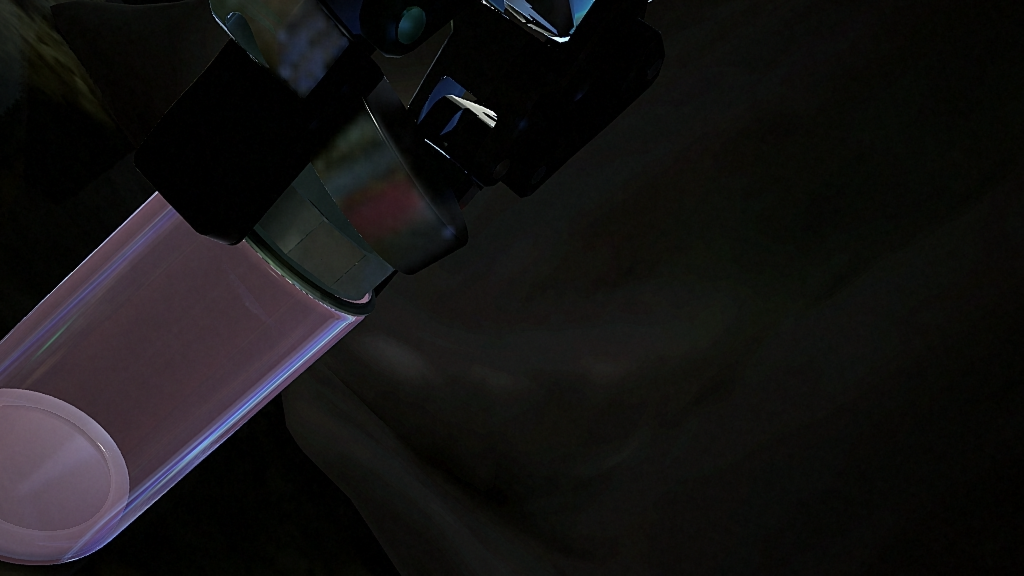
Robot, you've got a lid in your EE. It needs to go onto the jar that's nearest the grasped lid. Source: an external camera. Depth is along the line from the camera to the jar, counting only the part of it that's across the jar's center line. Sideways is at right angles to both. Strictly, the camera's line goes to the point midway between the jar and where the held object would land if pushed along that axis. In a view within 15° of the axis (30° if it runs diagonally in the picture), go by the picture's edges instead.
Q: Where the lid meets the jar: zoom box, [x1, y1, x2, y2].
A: [190, 90, 470, 370]
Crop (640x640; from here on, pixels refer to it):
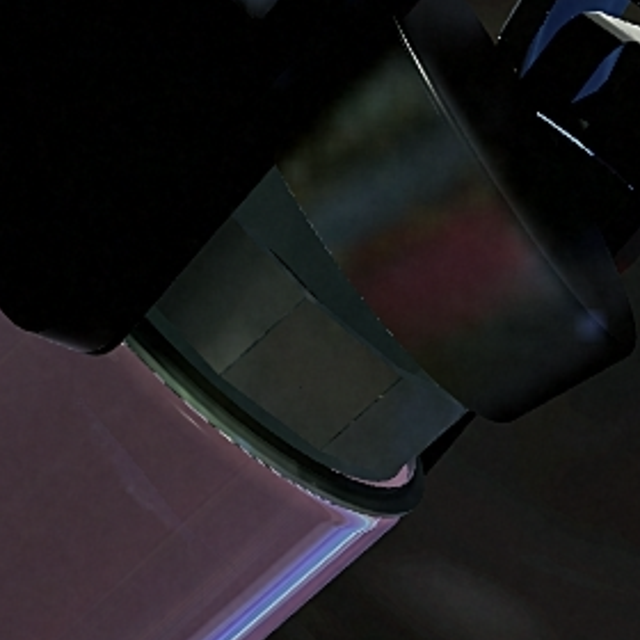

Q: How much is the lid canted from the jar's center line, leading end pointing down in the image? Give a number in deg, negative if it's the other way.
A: -11

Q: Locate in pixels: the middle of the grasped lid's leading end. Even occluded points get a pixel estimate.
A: [379, 196]

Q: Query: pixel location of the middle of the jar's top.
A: [330, 238]

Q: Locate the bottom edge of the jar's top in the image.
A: [485, 398]

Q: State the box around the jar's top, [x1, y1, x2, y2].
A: [152, 64, 484, 406]

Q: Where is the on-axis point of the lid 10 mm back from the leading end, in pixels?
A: [480, 136]

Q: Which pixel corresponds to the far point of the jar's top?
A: [362, 209]

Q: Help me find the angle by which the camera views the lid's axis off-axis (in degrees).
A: 76

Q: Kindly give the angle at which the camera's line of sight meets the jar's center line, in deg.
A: 77

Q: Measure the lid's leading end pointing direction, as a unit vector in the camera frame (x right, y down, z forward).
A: [-0.87, 0.48, 0.12]

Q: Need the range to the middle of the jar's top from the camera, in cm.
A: 12.7 cm

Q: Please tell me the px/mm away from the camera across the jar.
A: 2.6

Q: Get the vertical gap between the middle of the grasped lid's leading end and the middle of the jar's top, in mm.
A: 5

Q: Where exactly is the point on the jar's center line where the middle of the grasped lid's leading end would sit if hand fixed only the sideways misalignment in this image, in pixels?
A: [378, 195]

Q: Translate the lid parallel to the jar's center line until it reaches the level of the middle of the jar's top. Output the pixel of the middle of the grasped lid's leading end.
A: [331, 240]

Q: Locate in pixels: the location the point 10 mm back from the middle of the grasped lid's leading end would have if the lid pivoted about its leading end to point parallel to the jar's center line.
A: [467, 116]

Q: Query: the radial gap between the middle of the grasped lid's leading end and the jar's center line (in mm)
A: 0
